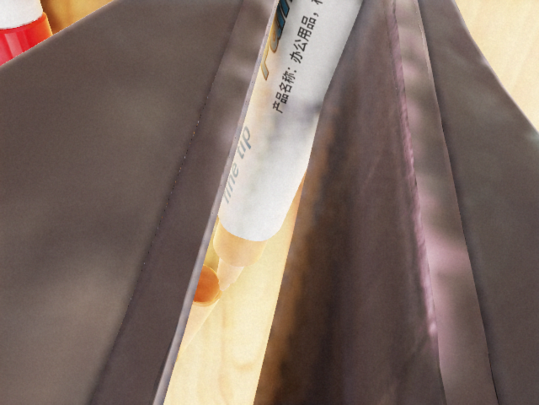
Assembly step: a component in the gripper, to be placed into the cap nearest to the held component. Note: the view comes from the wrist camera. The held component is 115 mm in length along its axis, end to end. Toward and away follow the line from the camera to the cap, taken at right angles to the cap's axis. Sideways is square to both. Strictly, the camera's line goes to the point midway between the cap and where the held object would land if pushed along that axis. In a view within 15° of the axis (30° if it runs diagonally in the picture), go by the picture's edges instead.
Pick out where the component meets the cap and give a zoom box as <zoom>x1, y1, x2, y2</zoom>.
<zoom>130, 200, 330, 400</zoom>
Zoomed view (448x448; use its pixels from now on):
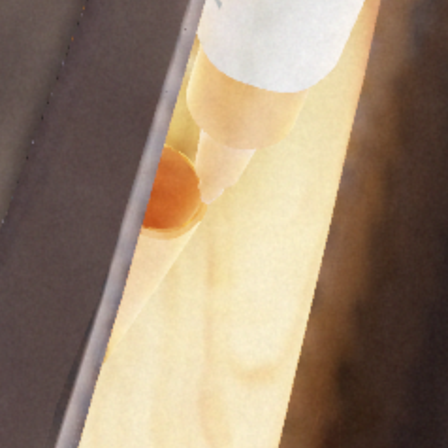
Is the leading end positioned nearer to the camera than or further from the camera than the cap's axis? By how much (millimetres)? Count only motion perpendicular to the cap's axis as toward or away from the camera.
2.2 mm nearer
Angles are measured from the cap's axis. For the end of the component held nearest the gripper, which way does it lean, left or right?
left
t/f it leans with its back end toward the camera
true
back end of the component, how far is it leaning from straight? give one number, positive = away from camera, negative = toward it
-6°
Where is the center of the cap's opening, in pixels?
x=150, y=183
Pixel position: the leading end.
x=206, y=199
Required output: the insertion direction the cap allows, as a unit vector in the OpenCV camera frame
[-0.43, 0.67, 0.61]
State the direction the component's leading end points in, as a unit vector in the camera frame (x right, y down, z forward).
[-0.27, 0.68, 0.69]
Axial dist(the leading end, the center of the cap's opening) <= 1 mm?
no
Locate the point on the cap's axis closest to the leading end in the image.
x=167, y=155
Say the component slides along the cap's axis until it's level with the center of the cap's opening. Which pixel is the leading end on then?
x=188, y=226
